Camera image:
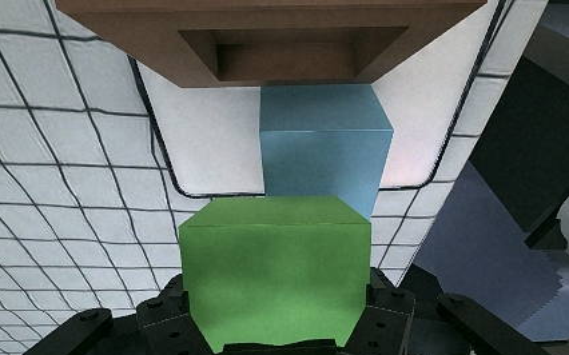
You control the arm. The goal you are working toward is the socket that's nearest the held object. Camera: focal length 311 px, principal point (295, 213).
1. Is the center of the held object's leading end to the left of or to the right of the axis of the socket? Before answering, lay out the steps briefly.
Leading end at (276, 206), socket at (290, 60)
Gap along the axis ≈ 64.4 mm
Pushed straight in, it lands at (269, 60)
Its miss has a component of 21.1 px to the left
Scale that way ≈ 2.29 px/mm
Offset = 21.1 / 2.29 = 9.2 mm
=> left

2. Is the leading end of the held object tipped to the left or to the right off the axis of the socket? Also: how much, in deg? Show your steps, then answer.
Leading end at (276, 206)
50 mm back along its center line: (279, 303)
If it were straight, that would be at (281, 302)
The difference has a component of 1.9 px to the left
At about 1.97 px/mm, that's 1.9 / 1.97 = 1.0 mm
Its tail end leans asin(1.0 / 50) = 1° that way, so its leading end points to the right
=> 1° right
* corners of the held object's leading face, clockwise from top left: (176, 226), (214, 197), (336, 194), (372, 220)
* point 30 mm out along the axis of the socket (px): (293, 131)
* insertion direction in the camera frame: [-0.04, -0.98, -0.20]
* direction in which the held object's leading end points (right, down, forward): [-0.02, -0.98, -0.20]
